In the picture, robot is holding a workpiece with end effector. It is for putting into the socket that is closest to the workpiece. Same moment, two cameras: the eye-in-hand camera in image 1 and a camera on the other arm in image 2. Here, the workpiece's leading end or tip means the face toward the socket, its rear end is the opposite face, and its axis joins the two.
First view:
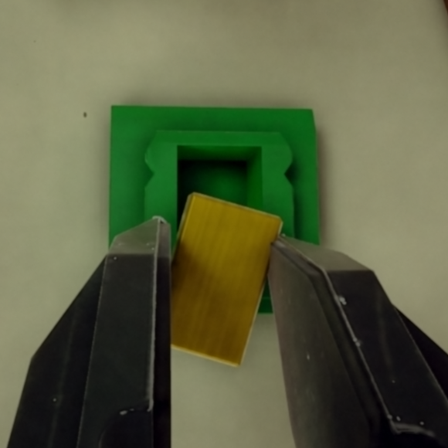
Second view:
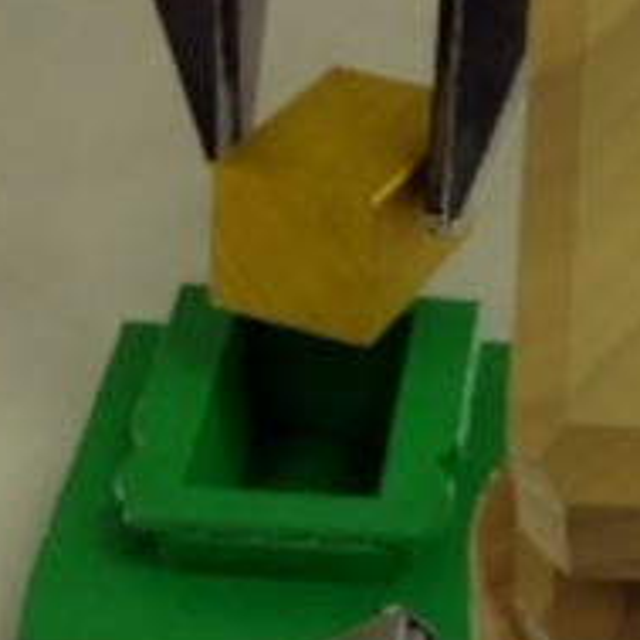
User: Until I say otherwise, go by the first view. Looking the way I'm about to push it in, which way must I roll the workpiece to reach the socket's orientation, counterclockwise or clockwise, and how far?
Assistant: Counterclockwise, 15.8°.

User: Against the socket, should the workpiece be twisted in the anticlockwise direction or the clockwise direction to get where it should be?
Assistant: anticlockwise

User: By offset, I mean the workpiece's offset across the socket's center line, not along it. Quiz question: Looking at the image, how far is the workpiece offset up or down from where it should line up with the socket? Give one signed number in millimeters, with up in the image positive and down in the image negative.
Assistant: -11 mm

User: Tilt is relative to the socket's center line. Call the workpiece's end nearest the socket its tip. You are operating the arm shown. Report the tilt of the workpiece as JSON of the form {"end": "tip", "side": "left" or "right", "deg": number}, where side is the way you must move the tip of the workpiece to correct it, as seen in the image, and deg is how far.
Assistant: {"end": "tip", "side": "left", "deg": 4.1}

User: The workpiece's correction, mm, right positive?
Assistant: 3 mm

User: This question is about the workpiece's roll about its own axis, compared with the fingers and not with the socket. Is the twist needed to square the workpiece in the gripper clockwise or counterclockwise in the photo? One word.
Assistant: counterclockwise

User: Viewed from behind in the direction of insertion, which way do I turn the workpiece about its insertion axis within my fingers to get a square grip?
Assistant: Anticlockwise

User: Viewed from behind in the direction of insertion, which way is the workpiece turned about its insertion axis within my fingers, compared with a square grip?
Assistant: Clockwise

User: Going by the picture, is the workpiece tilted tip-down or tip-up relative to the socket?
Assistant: tip-up

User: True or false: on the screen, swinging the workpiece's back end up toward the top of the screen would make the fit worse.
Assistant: False
